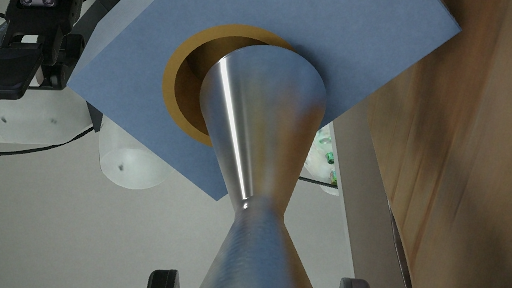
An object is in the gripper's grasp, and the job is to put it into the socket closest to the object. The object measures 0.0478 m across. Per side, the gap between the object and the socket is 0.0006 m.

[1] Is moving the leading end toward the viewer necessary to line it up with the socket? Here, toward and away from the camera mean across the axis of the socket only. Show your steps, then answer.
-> Leading end at (262, 102), socket at (236, 92)
Gap along the axis ≈ 10.6 mm
Pushed straight in, it lands at (262, 87)
Its miss has a component of 5.8 px toward the viewer
Scale that way ≈ 2.17 px/mm
Offset = 5.8 / 2.17 = 2.7 mm
Answer: No

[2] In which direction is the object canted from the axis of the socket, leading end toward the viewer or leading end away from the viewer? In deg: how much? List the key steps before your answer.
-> If it were straight, the object would be seen about 33° from end-on
It's seen about 32° from end-on
Its rear end leans 33 - 32 = 1° toward the viewer, so its leading end points away from the viewer
Answer: Away, 1°

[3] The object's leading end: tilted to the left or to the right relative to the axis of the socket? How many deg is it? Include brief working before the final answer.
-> Leading end at (262, 102)
50 mm back along its center line: (260, 188)
If it were straight, that would be at (264, 190)
The difference has a component of 4.2 px to the left
At about 3.25 px/mm, that's 4.2 / 3.25 = 1.3 mm
Its rear end leans asin(1.3 / 50) = 1° that way, so its leading end points to the right
Answer: Right, 1°

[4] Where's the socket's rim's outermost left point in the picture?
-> (174, 91)

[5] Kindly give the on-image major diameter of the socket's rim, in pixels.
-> 124 px

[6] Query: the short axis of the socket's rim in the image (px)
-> 105 px

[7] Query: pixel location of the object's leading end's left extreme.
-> (199, 99)

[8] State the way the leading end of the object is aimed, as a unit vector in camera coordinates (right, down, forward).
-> [0.03, -0.59, 0.81]

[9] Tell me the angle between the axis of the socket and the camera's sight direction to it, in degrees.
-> 32°

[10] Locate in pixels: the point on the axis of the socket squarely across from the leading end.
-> (235, 107)
